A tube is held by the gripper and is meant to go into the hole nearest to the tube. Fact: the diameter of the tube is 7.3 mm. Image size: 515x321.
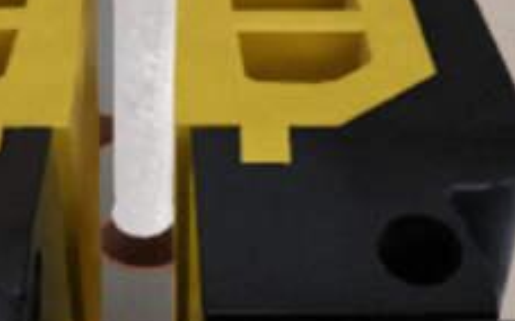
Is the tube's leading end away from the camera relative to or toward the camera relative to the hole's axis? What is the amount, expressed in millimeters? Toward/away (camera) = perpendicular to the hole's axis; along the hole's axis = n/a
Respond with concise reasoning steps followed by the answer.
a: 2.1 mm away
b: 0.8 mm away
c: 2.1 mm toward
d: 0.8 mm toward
Leading end at [143, 214], hole at [141, 241]
Gap along the axis ≈ 5.1 mm
Pushed straight in, it lands at [139, 251]
Its miss has a component of 9.8 px toward the camera
Scale that way ≈ 4.67 px/mm
Offset = 9.8 / 4.67 = 2.1 mm
So: c
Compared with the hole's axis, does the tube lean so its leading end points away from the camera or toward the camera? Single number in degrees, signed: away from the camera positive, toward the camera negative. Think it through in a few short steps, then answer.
If it were straight, the tube would be seen about 57° from end-on
It's seen about 46° from end-on
Its rear end leans 57 - 46 = 11° toward the camera, so its leading end points away from the camera
So: 11
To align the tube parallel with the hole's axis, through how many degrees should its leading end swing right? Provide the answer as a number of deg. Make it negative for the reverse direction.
-4
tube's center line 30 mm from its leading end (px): [145, 13]
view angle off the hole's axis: 57 degrees
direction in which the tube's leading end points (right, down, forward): [-0.03, 0.84, 0.54]
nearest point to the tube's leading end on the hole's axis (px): [145, 205]
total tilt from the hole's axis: 12 degrees
